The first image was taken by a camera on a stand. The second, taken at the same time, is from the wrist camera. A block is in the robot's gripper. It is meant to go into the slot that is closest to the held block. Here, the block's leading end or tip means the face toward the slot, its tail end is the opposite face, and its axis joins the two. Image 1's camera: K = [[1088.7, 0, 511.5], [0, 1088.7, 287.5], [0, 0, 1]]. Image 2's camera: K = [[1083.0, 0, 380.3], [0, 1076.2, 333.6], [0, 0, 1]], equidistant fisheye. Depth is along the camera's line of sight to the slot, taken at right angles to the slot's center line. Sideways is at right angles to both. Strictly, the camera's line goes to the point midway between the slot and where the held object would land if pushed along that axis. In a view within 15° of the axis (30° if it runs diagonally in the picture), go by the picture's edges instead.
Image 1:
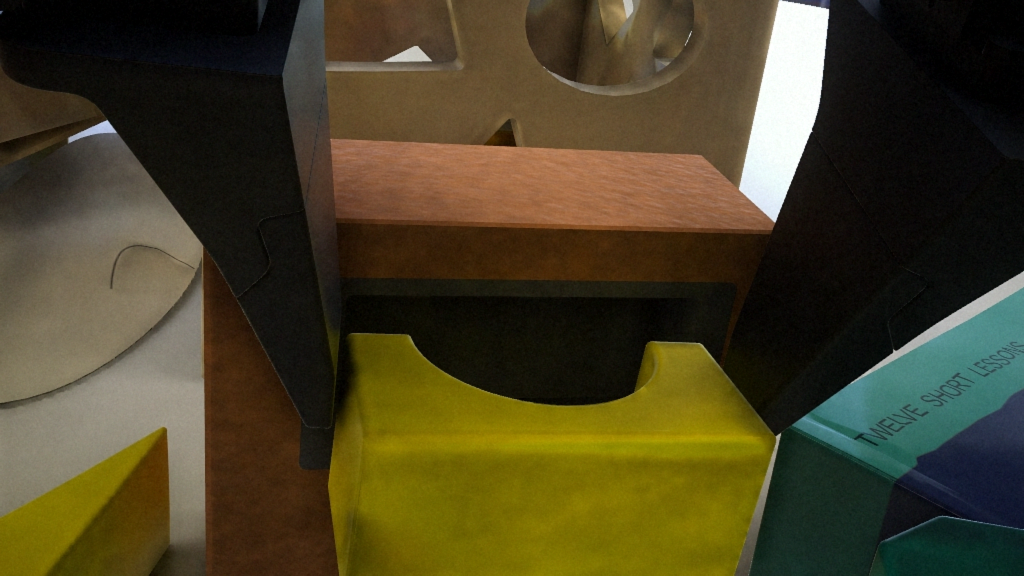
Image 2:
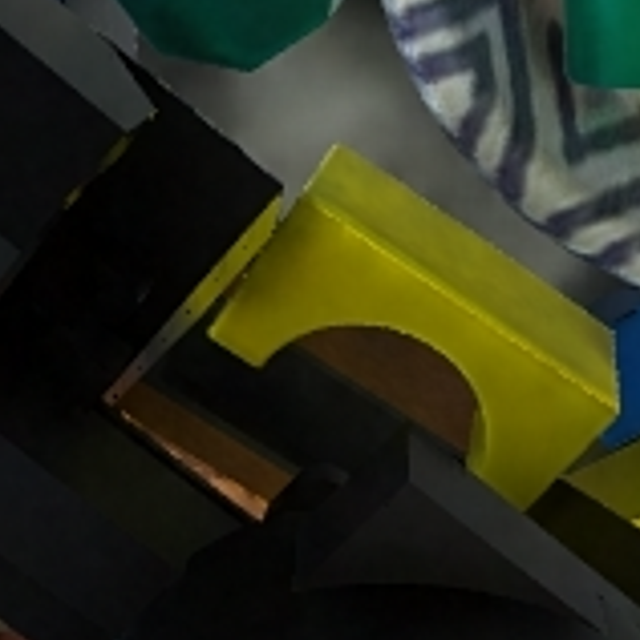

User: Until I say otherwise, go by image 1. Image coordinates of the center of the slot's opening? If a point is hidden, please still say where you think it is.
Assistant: (519, 375)

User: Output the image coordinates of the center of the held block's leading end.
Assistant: (517, 412)

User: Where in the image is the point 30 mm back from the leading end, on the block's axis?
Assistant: (565, 522)

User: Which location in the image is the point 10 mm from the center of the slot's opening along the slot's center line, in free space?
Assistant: (532, 405)

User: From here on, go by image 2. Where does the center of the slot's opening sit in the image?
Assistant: (329, 427)

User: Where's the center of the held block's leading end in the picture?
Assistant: (374, 394)

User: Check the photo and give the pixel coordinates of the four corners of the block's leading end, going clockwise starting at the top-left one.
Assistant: (250, 264), (515, 439), (508, 533), (204, 338)

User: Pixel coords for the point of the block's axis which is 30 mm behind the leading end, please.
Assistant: (475, 269)

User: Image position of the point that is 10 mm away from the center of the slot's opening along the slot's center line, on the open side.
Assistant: (361, 390)

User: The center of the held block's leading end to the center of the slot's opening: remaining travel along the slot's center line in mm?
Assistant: 10.0 mm

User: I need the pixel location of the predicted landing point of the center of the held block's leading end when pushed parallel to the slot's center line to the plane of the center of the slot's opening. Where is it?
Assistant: (342, 430)

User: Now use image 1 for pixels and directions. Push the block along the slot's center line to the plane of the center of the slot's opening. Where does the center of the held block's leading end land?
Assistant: (505, 381)

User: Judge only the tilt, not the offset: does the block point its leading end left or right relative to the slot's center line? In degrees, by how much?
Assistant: Left, 1 deg

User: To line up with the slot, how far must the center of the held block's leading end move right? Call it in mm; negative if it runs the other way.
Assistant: 2.7

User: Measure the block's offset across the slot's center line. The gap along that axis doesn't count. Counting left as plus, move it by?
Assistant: -2.7 mm

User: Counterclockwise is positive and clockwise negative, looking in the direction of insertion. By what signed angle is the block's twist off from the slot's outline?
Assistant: -3°

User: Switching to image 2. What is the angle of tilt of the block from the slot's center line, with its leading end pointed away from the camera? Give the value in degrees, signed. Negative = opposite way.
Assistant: 1

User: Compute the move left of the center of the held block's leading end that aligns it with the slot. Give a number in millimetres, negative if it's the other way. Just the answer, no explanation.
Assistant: 2.1

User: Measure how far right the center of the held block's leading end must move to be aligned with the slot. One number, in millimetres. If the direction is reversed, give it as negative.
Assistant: -2.1
